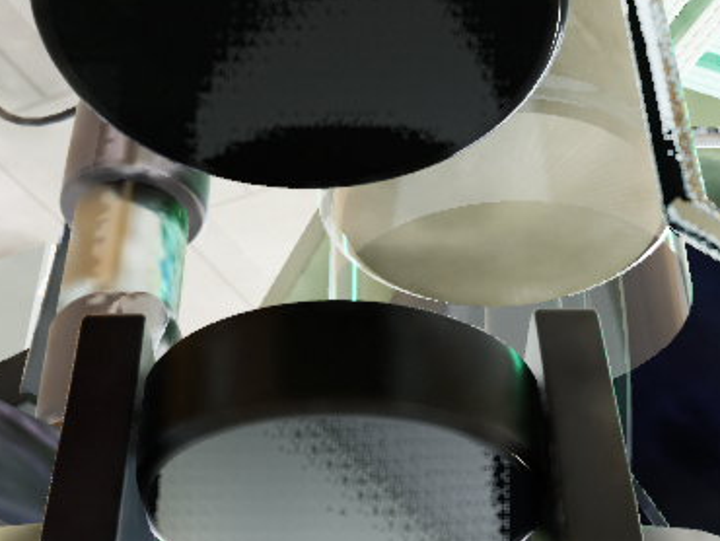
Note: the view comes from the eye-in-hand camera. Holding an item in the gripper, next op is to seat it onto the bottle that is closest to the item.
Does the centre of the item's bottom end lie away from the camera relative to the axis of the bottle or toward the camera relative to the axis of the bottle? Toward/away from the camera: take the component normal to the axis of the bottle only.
away

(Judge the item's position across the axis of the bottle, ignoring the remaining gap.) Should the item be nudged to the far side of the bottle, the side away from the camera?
No

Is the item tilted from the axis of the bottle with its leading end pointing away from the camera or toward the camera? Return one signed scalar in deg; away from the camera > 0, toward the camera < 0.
0

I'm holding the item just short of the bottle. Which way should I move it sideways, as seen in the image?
Right.

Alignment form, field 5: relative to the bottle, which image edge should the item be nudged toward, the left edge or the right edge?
Right edge

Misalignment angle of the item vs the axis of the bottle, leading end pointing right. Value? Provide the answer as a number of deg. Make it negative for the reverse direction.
-1
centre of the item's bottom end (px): (341, 410)
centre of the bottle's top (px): (501, 220)
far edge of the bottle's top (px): (496, 309)
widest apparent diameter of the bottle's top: 321 px
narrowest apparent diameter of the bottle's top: 194 px
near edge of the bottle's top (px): (507, 111)
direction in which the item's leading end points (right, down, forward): [0.01, -0.78, 0.62]
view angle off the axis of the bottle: 53°
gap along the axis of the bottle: 20.7 mm
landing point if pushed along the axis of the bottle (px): (344, 262)
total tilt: 1°
